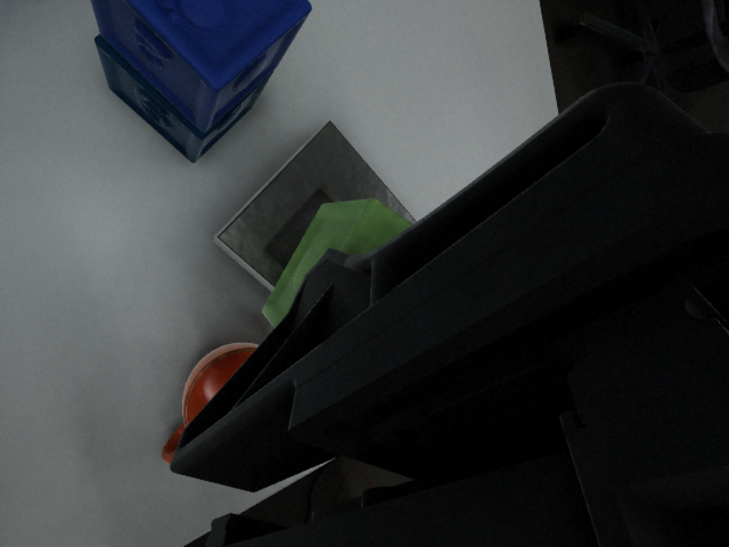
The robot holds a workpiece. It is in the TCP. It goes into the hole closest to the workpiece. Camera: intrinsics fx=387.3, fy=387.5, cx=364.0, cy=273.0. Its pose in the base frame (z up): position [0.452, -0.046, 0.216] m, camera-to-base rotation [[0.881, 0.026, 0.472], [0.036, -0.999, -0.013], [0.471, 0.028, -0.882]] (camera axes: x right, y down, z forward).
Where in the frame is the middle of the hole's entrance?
(326, 245)
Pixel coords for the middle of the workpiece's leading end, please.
(341, 283)
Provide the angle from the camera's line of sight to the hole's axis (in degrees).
23 degrees
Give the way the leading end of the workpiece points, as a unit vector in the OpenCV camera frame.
[-0.41, -0.13, 0.90]
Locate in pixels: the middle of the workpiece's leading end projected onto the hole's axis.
(374, 241)
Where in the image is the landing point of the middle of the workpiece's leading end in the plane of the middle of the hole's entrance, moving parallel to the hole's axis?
(300, 278)
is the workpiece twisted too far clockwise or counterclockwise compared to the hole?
counterclockwise
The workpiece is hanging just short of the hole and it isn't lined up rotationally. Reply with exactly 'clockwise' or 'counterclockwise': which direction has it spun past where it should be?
counterclockwise
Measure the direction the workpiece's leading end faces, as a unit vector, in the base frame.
[0.06, 0.11, -0.99]
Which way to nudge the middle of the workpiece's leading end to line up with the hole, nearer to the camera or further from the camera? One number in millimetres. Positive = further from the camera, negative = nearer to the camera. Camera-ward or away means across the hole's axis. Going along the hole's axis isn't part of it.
16.9
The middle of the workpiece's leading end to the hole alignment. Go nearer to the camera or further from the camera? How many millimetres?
Further, 16.9 mm
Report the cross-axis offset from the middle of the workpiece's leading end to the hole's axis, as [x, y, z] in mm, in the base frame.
[16.2, 20.5, 0.0]
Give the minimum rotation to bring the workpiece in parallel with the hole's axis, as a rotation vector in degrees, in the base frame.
[-6, 4, 0]
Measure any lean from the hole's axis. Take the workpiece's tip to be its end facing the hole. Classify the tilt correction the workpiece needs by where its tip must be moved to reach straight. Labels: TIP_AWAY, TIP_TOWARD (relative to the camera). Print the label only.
TIP_TOWARD
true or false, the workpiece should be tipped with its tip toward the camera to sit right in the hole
true
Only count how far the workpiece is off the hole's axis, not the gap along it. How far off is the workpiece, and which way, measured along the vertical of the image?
19.9 mm toward the bottom
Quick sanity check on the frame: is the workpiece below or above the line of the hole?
Below
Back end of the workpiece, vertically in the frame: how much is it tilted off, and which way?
6°, down
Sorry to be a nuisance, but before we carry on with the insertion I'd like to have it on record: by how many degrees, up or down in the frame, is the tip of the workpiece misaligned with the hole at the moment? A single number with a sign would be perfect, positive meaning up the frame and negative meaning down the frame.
+6°
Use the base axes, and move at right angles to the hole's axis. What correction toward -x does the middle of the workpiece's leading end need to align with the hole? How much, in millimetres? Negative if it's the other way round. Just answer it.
-16.2
